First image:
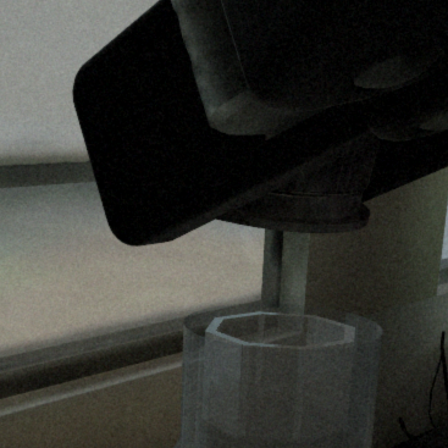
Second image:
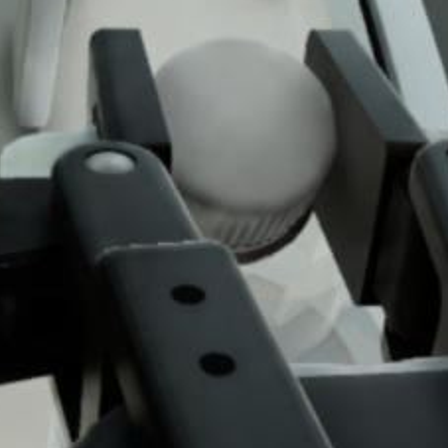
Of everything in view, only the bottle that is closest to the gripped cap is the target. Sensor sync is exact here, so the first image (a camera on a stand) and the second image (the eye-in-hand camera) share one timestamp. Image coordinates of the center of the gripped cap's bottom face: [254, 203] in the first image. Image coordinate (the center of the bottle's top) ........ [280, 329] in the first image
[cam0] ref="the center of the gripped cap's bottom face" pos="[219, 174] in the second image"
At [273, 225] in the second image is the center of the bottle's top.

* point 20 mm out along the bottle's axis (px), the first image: [290, 184]
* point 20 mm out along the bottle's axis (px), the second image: [299, 146]
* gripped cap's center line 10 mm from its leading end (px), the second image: [233, 141]
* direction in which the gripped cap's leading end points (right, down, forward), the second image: [-0.05, 0.54, 0.84]
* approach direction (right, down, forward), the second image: [-0.04, 0.68, 0.73]
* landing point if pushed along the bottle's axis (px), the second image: [201, 246]
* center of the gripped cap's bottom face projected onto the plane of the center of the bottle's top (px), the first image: [246, 348]

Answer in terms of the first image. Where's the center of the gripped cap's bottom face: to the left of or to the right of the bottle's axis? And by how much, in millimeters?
4.4 mm left

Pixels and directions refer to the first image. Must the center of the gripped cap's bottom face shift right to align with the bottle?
yes

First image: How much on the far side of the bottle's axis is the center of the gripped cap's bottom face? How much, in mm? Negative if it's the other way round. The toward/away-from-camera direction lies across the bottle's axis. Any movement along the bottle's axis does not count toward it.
-11.2

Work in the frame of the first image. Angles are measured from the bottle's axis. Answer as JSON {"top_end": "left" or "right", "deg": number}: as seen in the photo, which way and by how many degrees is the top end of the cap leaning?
{"top_end": "right", "deg": 8}

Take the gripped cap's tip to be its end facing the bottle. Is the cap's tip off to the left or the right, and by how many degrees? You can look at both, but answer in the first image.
The left, 8°

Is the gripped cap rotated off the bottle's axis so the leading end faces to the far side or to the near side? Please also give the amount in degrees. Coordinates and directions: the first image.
6° to the far side

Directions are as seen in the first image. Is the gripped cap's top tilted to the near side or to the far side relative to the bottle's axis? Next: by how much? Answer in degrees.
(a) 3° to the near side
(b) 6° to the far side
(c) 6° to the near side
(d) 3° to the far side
c

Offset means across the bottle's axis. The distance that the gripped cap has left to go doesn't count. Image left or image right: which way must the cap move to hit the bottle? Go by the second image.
Image right
